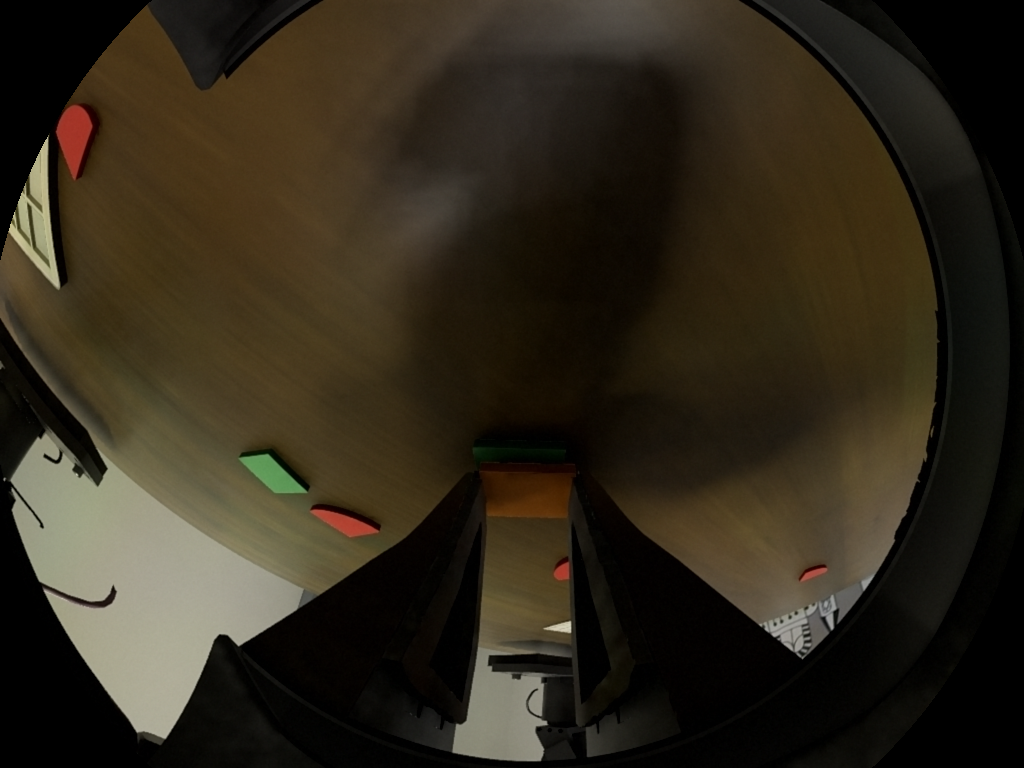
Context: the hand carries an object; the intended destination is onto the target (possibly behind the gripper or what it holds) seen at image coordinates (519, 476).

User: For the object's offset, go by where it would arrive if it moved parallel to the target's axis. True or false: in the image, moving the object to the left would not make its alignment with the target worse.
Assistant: True
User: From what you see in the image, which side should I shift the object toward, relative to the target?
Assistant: The left
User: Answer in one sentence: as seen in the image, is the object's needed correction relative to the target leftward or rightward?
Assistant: Its needed correction is leftward.
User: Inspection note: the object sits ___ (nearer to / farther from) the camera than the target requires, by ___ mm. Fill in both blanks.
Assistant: Farther from, 1 mm
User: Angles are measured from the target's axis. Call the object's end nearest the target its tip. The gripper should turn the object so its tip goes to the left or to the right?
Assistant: So the tip goes to the right.
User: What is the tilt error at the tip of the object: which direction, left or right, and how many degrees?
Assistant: Left, 2°
